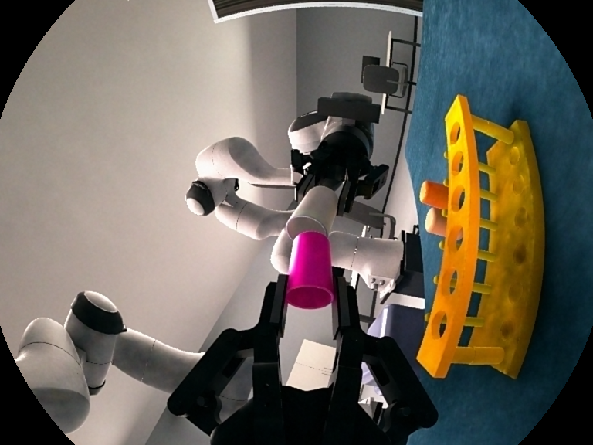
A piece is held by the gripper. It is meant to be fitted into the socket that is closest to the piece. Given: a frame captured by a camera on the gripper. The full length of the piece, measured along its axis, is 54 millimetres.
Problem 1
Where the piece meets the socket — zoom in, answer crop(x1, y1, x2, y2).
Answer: crop(250, 200, 370, 320)
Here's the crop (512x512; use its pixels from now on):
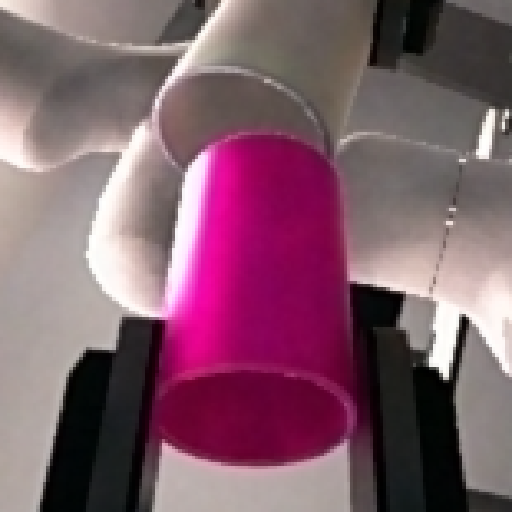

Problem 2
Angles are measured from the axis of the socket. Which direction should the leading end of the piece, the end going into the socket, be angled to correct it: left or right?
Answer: right

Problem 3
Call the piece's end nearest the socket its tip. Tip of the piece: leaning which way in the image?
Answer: Left

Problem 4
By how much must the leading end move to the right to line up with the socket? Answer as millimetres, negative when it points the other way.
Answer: -6.9

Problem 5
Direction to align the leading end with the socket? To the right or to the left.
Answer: Left

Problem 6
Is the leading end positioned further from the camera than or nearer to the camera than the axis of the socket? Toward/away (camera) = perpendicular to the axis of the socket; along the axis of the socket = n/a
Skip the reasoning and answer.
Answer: Further

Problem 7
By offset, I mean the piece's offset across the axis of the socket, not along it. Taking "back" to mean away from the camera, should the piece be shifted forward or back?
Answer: forward
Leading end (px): (263, 179)
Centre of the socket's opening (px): (240, 141)
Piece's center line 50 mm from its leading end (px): (255, 409)
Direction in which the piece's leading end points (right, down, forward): [0.07, -0.65, 0.75]
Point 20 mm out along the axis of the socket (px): (206, 214)
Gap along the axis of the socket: 3.8 mm
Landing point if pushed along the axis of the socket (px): (269, 165)
